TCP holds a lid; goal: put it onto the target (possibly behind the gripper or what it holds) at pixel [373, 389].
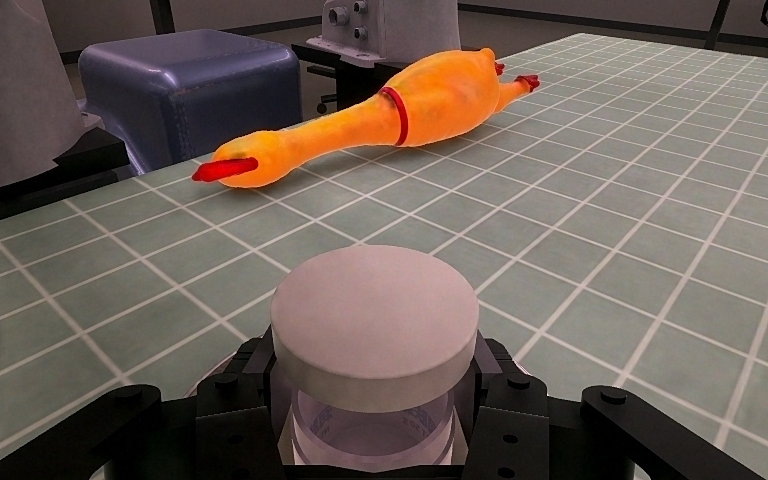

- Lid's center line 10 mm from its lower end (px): (375, 303)
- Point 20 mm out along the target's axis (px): (373, 335)
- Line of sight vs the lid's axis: 48.1 deg
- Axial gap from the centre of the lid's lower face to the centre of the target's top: 18.1 mm
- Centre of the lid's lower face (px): (374, 332)
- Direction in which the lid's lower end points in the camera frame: [-0.02, 0.85, 0.52]
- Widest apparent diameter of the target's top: 163 px
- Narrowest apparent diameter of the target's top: 127 px
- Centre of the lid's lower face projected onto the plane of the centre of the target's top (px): (374, 380)
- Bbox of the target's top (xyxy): [291, 334, 454, 461]
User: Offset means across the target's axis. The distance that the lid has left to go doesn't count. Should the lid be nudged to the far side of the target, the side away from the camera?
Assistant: No
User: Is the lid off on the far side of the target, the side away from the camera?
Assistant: Yes
